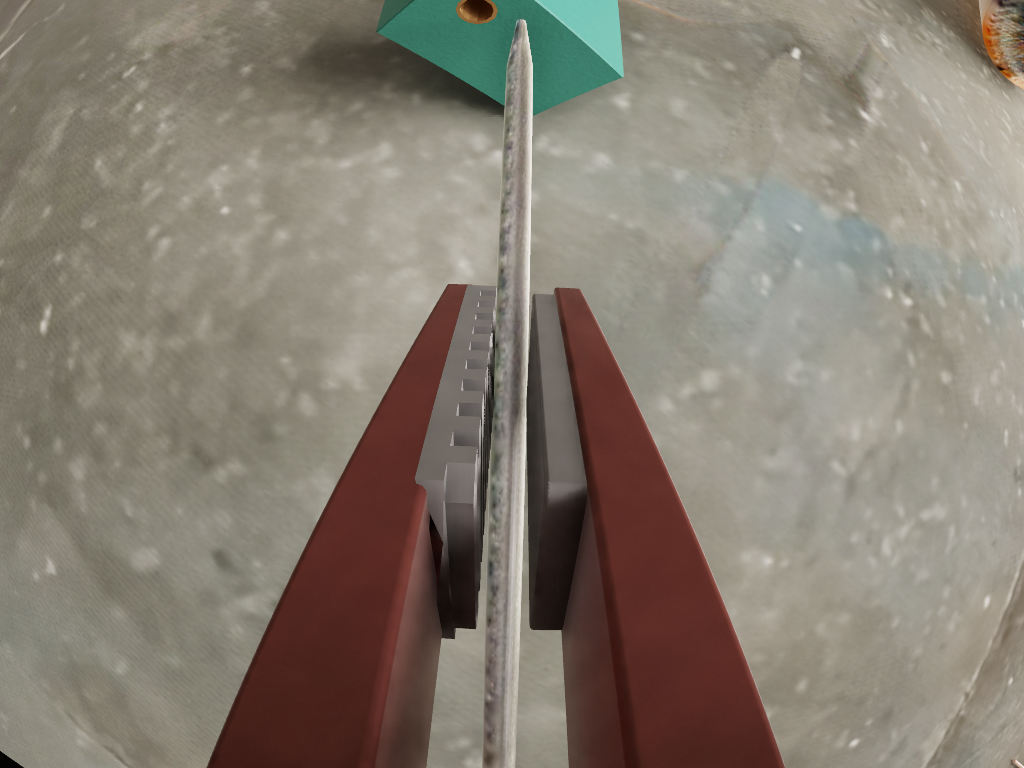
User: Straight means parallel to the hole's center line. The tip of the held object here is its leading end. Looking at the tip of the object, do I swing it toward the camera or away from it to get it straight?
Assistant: Toward

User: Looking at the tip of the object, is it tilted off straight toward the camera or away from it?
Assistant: Away

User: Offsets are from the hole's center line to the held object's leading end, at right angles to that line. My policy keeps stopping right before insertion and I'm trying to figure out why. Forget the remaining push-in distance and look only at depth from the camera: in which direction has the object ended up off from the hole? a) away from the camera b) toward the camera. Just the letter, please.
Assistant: b

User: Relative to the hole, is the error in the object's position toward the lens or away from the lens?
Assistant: Toward the lens

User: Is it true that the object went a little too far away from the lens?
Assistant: No

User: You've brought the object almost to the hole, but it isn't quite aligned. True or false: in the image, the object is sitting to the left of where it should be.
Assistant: False
